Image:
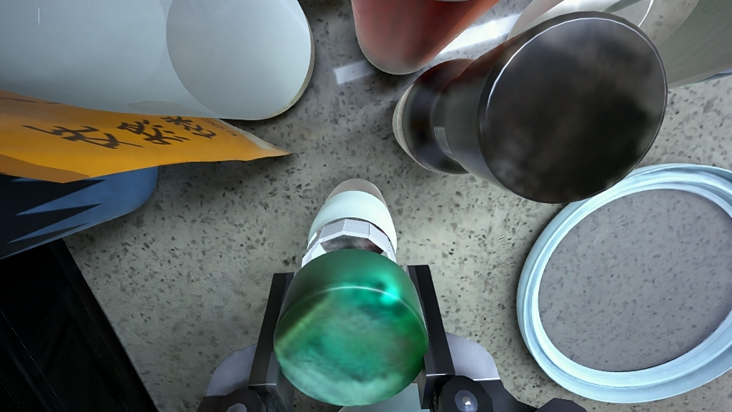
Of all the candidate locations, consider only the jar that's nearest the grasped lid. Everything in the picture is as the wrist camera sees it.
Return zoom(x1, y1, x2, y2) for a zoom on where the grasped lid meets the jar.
zoom(240, 182, 470, 412)
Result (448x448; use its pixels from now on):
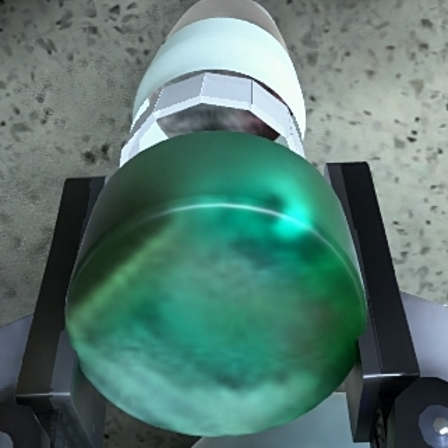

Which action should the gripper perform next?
Tilt the grasped lid's rear end 2.2° to the left and 6.2° nearer to the camera, pivoting on its leading end. Shift the grasped lid 2.2 mm to the left and 0.9 mm nearer to the camera. Then slide it straight on.
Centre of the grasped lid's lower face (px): [219, 244]
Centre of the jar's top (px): [212, 187]
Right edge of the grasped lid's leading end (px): [348, 253]
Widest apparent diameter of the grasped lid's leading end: 258 px
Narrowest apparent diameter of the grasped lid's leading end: 213 px
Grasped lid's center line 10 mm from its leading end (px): [218, 290]
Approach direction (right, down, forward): [0.00, -0.25, 0.97]
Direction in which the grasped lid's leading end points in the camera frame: [-0.02, -0.36, 0.93]
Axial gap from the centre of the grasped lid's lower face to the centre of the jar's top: 17.3 mm
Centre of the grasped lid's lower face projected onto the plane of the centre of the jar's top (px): [223, 192]
